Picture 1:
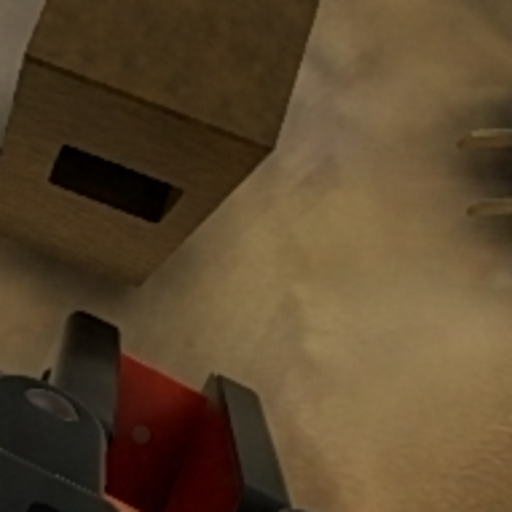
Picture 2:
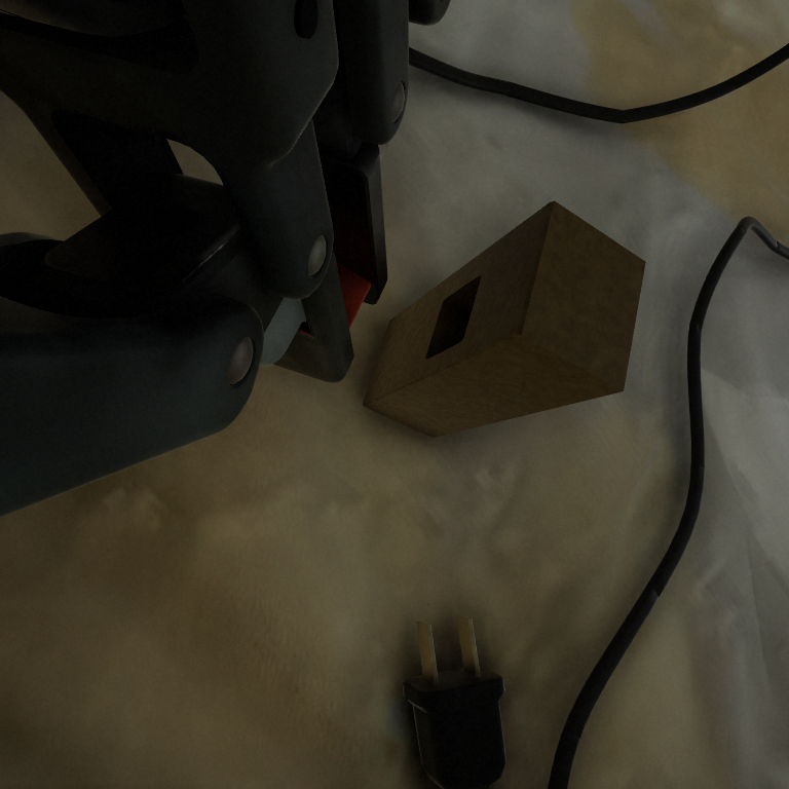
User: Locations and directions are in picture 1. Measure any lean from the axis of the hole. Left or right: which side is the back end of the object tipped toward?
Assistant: Left
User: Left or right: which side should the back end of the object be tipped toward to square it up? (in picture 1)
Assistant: Right
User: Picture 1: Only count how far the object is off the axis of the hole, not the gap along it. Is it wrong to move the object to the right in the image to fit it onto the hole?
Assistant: Yes
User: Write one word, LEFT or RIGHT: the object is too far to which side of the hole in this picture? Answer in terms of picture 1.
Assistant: RIGHT
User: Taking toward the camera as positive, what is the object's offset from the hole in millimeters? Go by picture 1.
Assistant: -1.8 mm
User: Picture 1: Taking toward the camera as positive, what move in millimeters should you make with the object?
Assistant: 1.8 mm
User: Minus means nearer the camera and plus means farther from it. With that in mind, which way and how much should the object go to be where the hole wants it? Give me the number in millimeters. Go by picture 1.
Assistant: -1.8 mm
